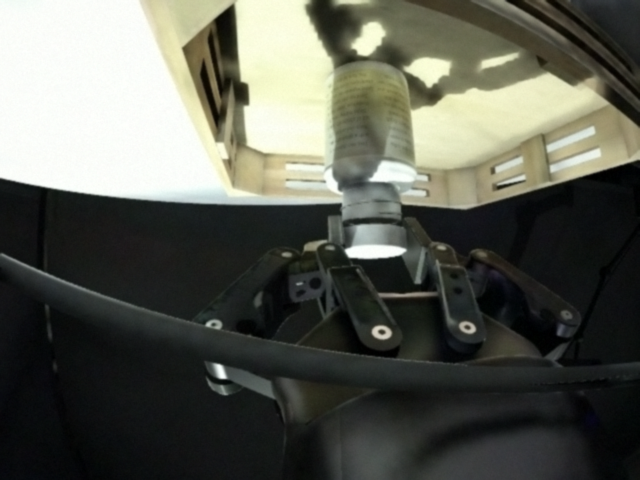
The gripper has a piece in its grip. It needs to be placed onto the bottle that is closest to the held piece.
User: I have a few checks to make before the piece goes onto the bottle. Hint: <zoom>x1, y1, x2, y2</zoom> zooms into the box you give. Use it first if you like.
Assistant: <zoom>290, 170, 420, 300</zoom>
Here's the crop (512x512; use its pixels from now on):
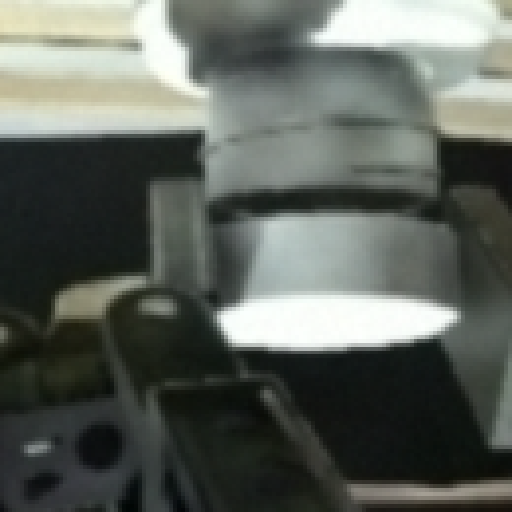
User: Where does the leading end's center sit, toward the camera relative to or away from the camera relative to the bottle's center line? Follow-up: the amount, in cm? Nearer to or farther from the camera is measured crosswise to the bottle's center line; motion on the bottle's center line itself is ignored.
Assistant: Can't tell exactly from this view: probably between 1.9 cm toward and 0.2 cm toward. A closer look or another angle would help.
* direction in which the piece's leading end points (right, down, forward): [0.01, -0.98, 0.22]
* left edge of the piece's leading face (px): (184, 252)
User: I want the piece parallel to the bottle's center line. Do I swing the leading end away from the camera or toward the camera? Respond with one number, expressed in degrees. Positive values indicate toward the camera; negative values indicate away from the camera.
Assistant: 8.0
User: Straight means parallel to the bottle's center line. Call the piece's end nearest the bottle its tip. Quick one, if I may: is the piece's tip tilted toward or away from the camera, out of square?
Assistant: Away
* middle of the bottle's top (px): (321, 204)
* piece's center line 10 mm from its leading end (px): (324, 317)
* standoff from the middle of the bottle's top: 0.7 cm
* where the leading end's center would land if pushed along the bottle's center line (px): (321, 199)
